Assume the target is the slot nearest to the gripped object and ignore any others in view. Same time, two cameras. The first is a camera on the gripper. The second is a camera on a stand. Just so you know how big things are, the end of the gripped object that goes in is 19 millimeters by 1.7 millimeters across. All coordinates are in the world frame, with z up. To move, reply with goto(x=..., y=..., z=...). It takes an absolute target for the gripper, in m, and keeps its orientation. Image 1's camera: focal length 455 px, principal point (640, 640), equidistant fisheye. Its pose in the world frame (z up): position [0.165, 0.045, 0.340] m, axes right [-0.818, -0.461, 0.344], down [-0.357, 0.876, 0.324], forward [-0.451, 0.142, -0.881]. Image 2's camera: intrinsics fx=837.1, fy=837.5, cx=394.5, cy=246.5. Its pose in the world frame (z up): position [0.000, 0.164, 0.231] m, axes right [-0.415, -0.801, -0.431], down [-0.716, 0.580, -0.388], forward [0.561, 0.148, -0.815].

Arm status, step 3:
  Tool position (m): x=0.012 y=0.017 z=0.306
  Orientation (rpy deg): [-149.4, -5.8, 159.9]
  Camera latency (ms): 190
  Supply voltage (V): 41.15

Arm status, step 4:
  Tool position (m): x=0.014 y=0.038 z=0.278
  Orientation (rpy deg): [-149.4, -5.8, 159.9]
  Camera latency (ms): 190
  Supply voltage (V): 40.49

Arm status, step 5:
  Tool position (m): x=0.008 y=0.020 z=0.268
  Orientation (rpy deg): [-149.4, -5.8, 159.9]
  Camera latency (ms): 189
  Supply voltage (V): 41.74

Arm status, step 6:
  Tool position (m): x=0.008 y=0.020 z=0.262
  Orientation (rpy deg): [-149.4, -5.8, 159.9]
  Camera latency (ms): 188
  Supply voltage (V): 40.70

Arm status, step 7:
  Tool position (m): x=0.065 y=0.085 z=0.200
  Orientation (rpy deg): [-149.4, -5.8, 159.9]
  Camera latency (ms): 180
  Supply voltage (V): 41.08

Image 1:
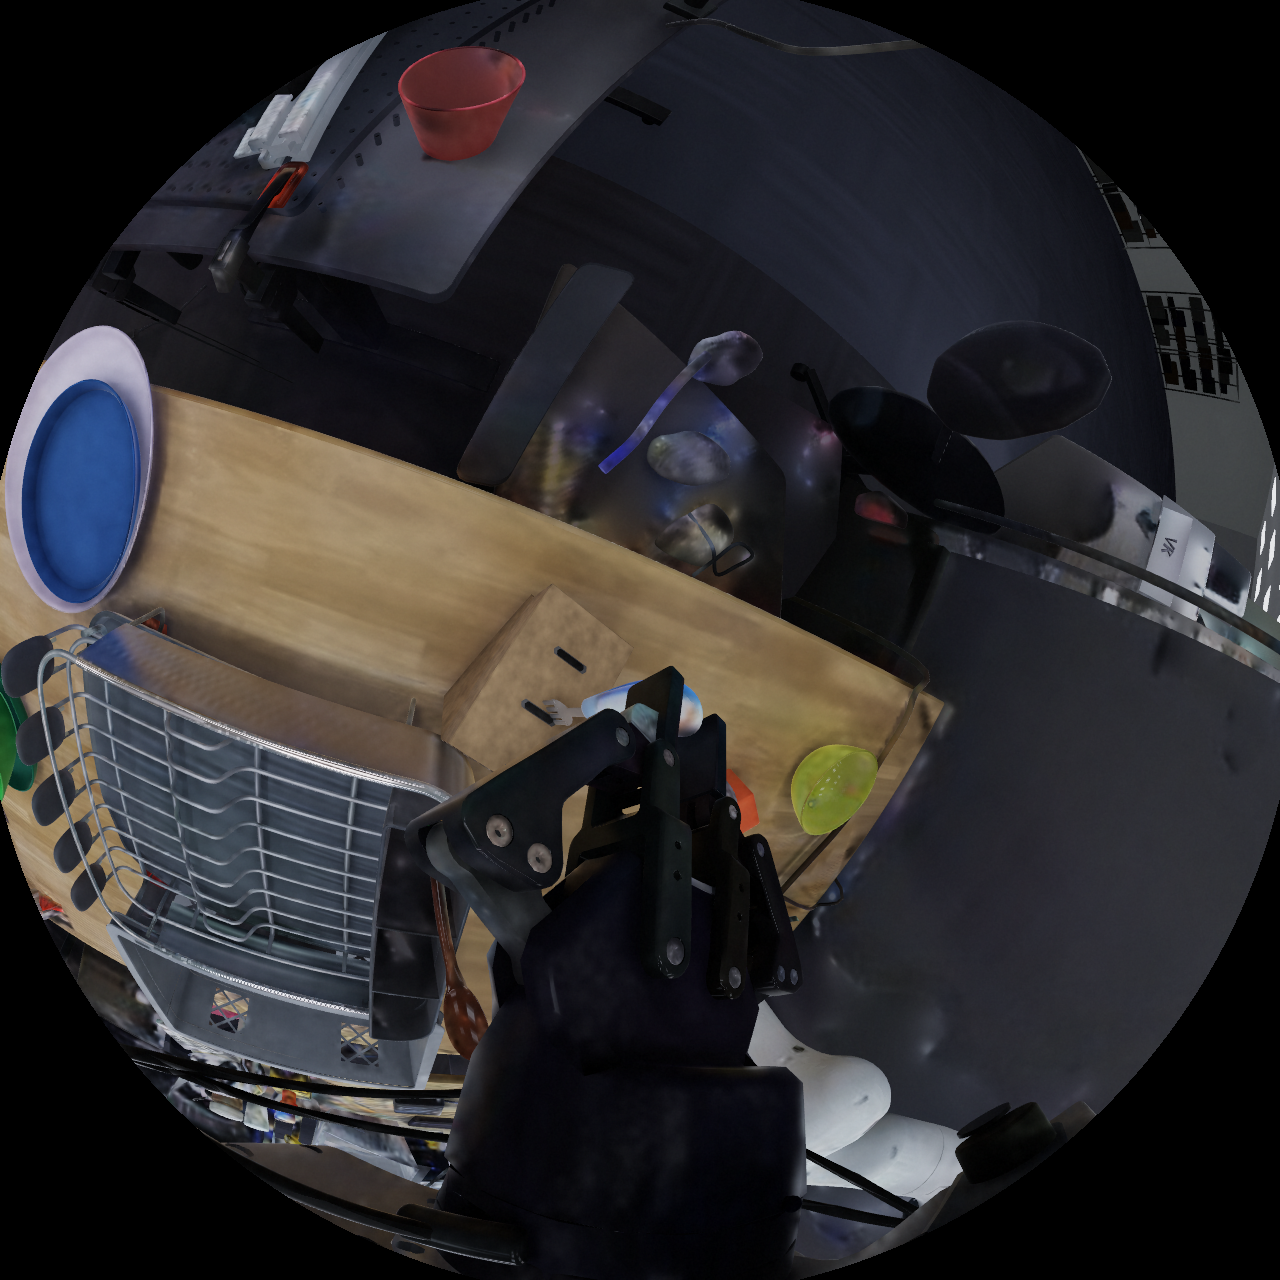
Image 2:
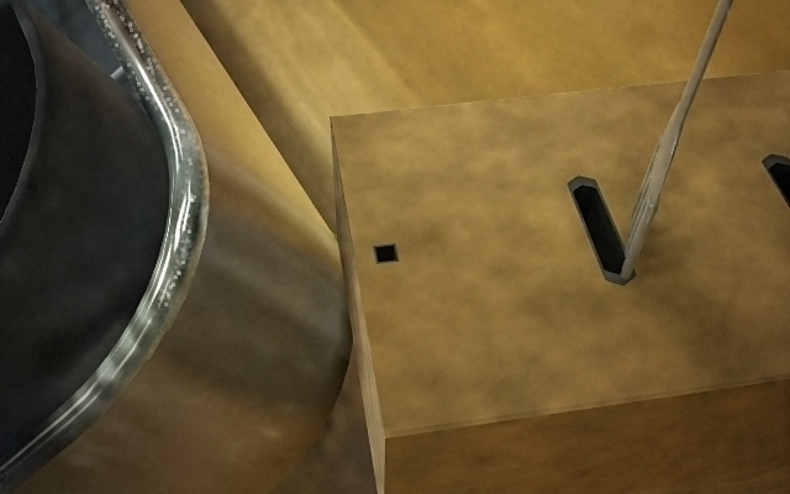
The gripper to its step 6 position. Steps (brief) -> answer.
Now at x=0.065 y=0.085 z=0.200
Move by x=-0.057 y=-0.065 z=0.062
x: 0.065 - 0.057 = 0.008
y: 0.085 - 0.065 = 0.020
z: 0.200 + 0.062 = 0.262
Answer: goto(x=0.008, y=0.020, z=0.262)
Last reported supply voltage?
41.08 V
